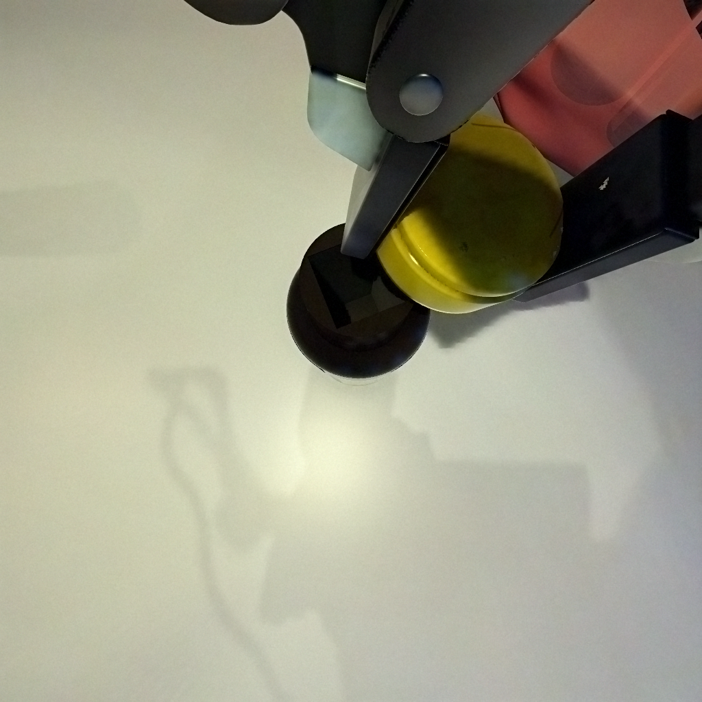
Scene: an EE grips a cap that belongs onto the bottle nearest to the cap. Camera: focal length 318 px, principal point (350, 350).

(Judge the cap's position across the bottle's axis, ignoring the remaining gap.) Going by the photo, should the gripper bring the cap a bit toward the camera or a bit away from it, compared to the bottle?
A bit toward the camera, 15.6 mm.
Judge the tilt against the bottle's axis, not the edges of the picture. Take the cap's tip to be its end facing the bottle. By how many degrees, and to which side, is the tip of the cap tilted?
13° to the left
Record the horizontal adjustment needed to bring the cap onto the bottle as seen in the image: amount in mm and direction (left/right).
17.7 mm left
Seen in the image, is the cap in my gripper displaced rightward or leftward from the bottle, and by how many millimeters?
Rightward, 17.7 mm
